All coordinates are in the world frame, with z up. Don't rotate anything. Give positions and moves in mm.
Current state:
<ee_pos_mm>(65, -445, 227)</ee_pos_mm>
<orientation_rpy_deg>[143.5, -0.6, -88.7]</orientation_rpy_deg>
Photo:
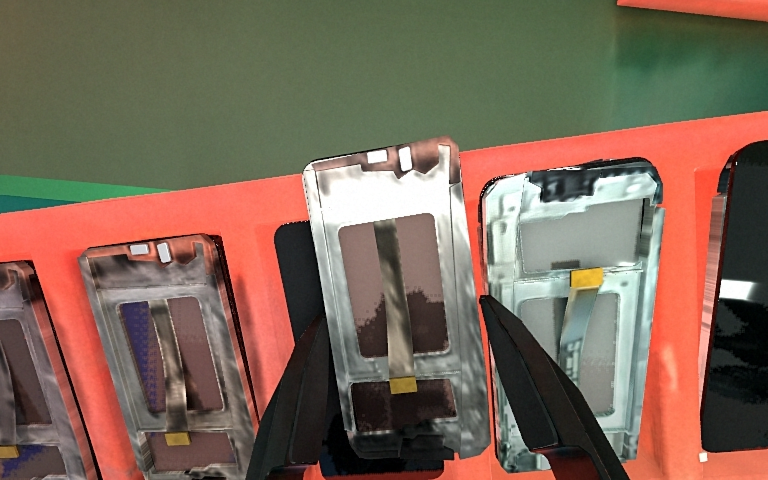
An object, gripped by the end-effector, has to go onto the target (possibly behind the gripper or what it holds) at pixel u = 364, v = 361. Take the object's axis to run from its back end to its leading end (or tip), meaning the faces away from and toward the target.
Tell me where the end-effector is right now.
(65, -445, 227)
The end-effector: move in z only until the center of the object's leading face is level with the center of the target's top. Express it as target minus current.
(0, 0, -3)
